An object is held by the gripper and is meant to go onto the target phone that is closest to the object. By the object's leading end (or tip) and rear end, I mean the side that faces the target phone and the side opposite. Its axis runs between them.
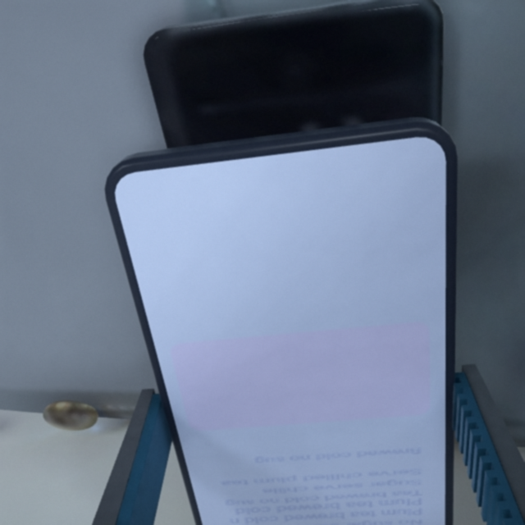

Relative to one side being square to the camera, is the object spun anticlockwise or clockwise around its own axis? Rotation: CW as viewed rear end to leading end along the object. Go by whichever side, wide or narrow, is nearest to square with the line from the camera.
Anticlockwise

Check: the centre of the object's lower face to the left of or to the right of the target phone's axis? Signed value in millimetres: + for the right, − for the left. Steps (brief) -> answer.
Leading end at (305, 390), target phone at (319, 282)
Gap along the axis ≈ 43.4 mm
Pushed straight on, it lands at (302, 302)
Its miss has a component of 18.8 px to the left
Scale that way ≈ 2.84 px/mm
Offset = 18.8 / 2.84 = 6.6 mm
Answer: -6.6

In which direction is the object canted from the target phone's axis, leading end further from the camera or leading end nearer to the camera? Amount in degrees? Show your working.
If it were straight, the object would be seen about 46° from end-on
It's seen about 39° from end-on
Its rear end leans 46 - 39 = 7° nearer to the camera, so its leading end points further from the camera
Answer: 7° further

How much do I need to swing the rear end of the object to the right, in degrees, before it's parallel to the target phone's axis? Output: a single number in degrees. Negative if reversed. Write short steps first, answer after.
Leading end at (305, 390)
10 mm back along its center line: (306, 414)
If it were straight, that would be at (306, 417)
The difference has a component of 0.1 px to the left
At about 3.61 px/mm, that's 0.1 / 3.61 = 0.0 mm
Its rear end leans asin(0.0 / 10) = 0° that way
Answer: 0

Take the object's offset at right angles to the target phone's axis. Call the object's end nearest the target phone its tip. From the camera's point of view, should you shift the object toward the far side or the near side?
The near side

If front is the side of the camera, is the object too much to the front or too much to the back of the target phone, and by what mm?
Too much to the back, 8.1 mm.
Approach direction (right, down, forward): [0.04, -0.54, 0.84]
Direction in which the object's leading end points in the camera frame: [0.05, -0.44, 0.90]
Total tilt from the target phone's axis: 6°
